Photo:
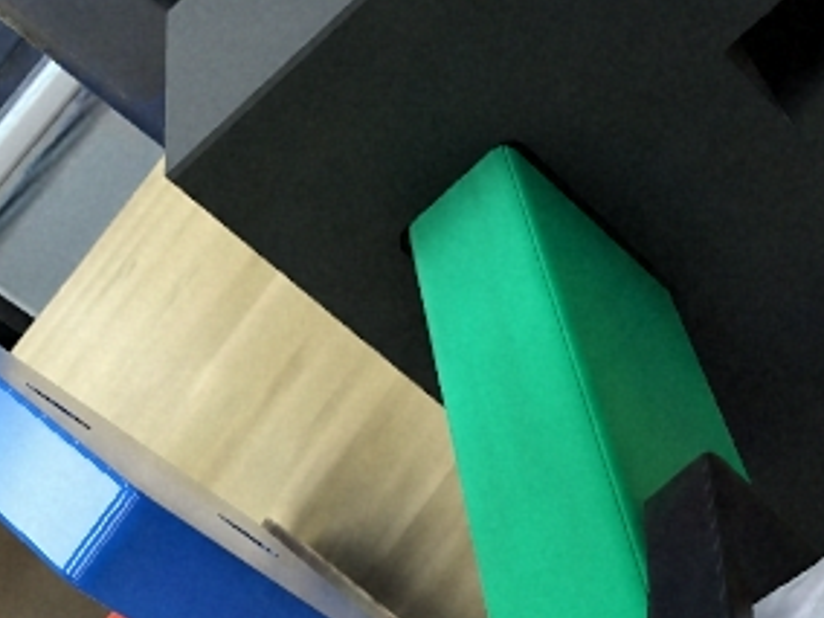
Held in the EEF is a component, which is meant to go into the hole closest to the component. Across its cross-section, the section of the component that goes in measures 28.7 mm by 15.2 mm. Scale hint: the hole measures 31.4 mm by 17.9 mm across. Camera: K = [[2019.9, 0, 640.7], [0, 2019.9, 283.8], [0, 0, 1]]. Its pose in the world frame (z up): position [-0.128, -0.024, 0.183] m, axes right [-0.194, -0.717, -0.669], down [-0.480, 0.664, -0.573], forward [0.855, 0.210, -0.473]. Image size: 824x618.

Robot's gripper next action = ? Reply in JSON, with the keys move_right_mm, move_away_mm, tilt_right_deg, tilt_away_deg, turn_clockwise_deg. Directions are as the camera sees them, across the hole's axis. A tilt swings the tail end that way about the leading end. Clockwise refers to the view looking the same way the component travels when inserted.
{"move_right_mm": 0.3, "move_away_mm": 1.9, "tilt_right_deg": 0, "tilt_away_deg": 0, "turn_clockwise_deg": 0}

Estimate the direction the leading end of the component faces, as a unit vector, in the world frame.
[1.00, 0.00, -0.01]

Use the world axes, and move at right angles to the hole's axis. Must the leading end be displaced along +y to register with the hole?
yes

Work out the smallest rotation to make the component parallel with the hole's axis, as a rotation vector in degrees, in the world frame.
[0, 0, 0]

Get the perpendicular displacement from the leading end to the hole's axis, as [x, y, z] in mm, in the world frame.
[0.0, 0.7, -1.8]
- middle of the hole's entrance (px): (547, 275)
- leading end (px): (542, 265)
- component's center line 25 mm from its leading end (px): (580, 383)
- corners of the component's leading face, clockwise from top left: (400, 231), (503, 137), (677, 298), (578, 384)
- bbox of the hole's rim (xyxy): [390, 132, 697, 406]
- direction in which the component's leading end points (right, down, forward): [-0.19, -0.47, 0.86]
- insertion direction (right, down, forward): [-0.19, -0.48, 0.86]
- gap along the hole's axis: 1 mm
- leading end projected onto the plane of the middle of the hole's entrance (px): (541, 261)
